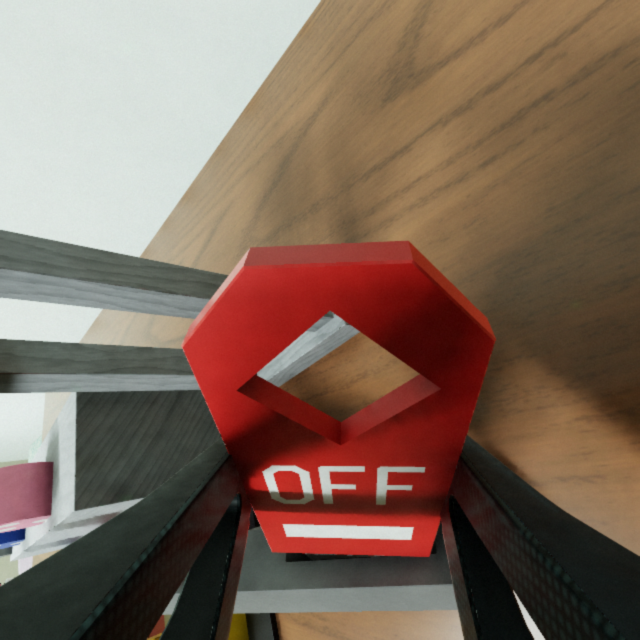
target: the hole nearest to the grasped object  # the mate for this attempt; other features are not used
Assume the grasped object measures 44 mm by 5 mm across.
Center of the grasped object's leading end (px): [349, 545]
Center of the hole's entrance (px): [356, 545]
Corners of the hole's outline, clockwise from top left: [288, 538], [433, 527], [436, 553], [285, 562]
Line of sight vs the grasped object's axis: 18.9 deg
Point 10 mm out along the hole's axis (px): [346, 531]
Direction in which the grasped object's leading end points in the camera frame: [0.08, 0.76, 0.65]
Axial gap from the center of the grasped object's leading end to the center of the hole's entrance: 7 mm
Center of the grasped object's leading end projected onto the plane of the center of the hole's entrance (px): [356, 553]
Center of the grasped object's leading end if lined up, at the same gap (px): [349, 536]

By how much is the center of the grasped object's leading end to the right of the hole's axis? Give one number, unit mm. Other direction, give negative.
0

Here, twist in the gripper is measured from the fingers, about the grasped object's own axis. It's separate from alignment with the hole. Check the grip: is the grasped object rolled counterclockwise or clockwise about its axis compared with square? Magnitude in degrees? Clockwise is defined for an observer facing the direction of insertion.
0.8 deg clockwise

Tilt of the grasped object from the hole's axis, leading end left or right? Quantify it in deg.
16.0 deg left

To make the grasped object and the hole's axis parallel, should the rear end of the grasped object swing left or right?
Left

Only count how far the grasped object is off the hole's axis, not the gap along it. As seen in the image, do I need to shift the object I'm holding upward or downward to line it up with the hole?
upward

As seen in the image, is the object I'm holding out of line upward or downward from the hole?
downward
